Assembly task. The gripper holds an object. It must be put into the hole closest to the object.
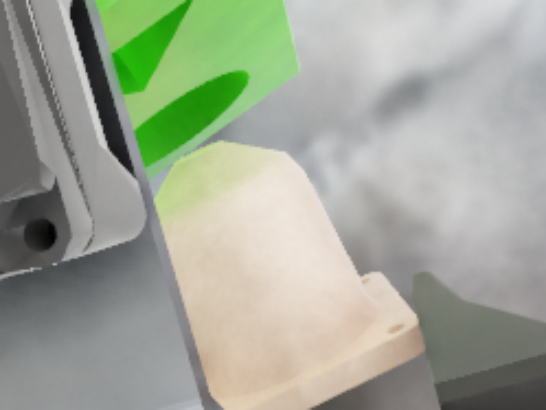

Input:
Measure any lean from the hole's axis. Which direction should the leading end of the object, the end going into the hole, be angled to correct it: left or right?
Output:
left
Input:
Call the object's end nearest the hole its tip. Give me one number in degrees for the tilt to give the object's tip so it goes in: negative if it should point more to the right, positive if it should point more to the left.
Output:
+9.9°
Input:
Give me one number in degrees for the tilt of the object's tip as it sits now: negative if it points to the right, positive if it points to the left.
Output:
-9.9°
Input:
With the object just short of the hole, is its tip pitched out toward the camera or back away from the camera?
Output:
Out toward the camera
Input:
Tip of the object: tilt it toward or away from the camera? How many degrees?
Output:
Away, 17.8°
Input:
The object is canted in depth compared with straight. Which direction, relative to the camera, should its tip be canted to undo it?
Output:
Away from the camera
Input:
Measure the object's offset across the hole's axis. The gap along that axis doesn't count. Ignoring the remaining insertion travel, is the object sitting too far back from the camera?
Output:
No.
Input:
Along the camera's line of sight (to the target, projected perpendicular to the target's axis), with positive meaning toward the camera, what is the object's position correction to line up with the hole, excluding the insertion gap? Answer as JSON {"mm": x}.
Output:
{"mm": -8.9}
